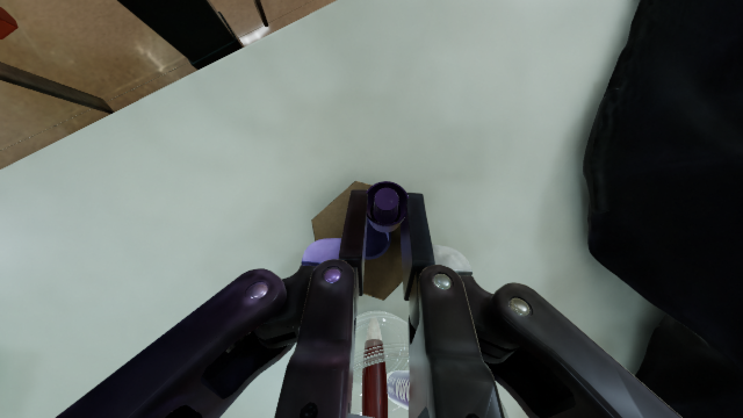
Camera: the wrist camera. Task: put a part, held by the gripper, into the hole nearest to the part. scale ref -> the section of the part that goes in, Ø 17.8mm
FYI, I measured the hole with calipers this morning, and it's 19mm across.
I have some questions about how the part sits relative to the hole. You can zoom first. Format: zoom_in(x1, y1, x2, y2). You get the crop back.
zoom_in(330, 130, 460, 260)
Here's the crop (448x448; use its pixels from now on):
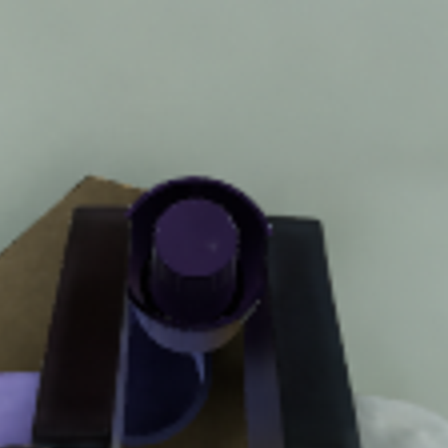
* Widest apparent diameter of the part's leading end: 113 px
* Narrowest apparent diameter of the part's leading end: 109 px
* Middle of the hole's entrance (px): (134, 367)
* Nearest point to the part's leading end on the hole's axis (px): (133, 365)
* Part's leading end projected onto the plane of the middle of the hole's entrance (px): (191, 301)
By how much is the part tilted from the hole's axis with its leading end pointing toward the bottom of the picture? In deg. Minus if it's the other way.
+1
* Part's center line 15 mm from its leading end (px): (193, 270)
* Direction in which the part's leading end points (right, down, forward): [0.04, 0.27, 0.96]
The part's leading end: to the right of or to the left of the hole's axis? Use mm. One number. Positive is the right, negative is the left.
+8.0
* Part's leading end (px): (191, 299)
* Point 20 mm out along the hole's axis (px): (125, 341)
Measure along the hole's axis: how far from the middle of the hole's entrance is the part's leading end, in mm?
Unclear from nearly end-on: about 0 to 5 mm. A side view would settle it.
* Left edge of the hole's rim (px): (66, 367)
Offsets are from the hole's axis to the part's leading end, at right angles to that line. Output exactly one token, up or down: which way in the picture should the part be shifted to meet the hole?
down
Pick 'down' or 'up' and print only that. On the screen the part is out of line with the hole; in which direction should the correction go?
down
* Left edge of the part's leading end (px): (134, 299)
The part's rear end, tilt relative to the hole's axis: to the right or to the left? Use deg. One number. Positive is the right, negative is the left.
0
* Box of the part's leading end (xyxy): [135, 245, 247, 354]
